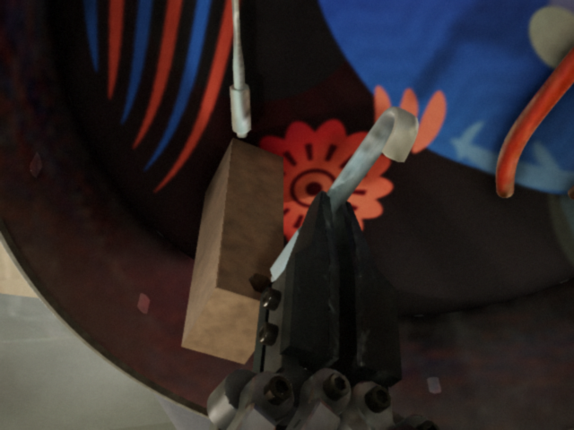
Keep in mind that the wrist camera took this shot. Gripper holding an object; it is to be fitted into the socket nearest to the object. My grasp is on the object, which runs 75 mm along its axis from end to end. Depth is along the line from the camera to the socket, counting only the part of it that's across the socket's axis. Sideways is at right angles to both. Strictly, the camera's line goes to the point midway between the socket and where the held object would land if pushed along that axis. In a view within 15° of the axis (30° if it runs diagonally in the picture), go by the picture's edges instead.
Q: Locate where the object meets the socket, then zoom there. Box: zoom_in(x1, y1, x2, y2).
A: zoom_in(200, 260, 300, 360)
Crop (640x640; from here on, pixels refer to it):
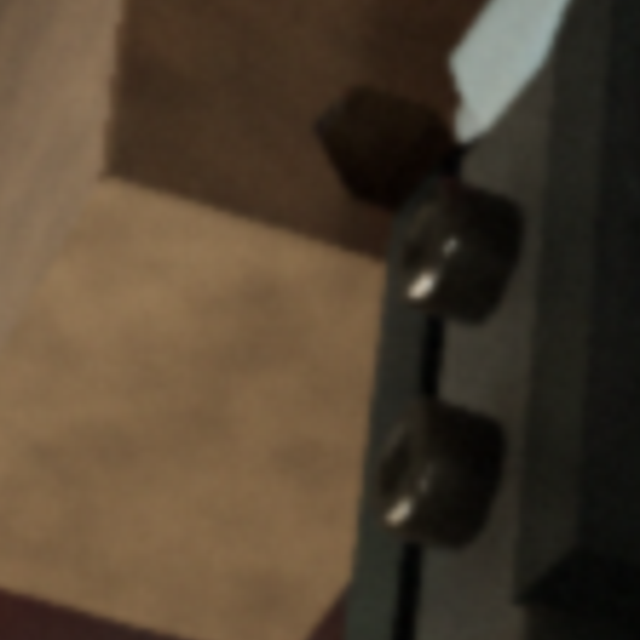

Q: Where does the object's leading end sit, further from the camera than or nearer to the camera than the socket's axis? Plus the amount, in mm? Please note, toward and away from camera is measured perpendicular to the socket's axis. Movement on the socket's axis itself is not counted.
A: nearer, 4.9 mm

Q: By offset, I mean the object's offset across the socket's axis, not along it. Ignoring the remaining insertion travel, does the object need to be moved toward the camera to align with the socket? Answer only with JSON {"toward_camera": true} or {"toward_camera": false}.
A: {"toward_camera": false}

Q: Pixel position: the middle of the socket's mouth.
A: (394, 152)

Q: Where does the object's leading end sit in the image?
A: (488, 140)

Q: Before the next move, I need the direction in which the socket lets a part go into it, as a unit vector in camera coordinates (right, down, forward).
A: [-0.43, 0.69, 0.58]

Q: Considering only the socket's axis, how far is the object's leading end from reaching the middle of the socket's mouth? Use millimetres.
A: 8.8 mm

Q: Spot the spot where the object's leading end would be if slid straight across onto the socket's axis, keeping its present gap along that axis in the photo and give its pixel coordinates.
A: (462, 48)

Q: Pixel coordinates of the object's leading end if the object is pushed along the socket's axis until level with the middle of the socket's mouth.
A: (417, 243)

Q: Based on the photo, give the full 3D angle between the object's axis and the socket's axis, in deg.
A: 2°
